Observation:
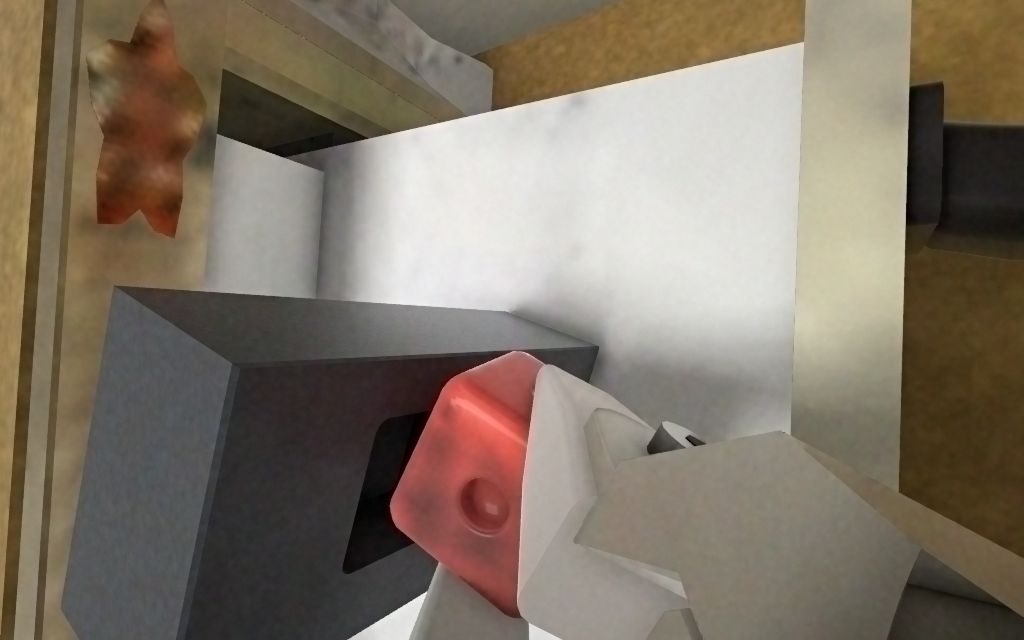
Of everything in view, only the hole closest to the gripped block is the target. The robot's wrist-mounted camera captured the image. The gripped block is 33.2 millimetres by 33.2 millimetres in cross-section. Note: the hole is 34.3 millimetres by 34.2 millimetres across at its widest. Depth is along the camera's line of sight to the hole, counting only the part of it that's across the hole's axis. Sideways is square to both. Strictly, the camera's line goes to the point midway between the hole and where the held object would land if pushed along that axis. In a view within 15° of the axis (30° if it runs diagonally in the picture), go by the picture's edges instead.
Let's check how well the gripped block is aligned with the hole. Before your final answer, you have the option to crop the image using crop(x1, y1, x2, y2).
crop(100, 50, 690, 640)
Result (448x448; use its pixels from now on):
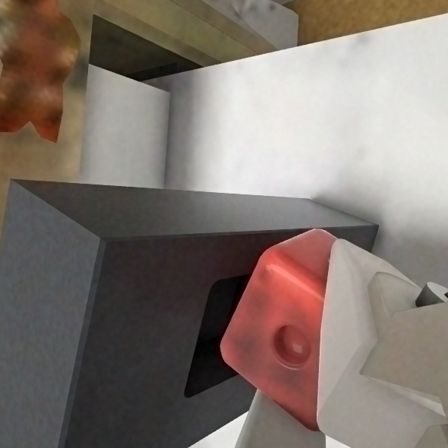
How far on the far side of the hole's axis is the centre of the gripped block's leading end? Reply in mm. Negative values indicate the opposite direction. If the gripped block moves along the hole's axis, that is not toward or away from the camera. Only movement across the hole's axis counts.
-10.0
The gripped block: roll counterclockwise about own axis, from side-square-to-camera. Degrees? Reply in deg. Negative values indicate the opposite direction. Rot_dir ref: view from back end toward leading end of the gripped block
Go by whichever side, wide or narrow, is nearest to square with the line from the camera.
30
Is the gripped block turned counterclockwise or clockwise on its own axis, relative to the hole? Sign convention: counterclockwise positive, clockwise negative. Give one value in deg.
3
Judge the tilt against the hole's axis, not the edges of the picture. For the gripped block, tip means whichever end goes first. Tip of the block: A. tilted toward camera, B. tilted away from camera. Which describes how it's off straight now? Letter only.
A
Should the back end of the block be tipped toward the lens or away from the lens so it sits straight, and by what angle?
Toward the lens, 16°
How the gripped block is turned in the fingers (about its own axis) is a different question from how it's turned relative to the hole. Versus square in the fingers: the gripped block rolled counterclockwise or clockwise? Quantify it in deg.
counterclockwise, 7°
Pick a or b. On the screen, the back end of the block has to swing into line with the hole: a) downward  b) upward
b
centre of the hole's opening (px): (242, 327)
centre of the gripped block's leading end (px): (268, 283)
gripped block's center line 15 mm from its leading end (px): (313, 314)
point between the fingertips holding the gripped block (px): (327, 315)
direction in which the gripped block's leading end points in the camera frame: [-0.82, -0.50, 0.29]
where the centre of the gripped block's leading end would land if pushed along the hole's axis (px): (251, 274)
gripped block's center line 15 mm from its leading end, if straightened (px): (312, 307)
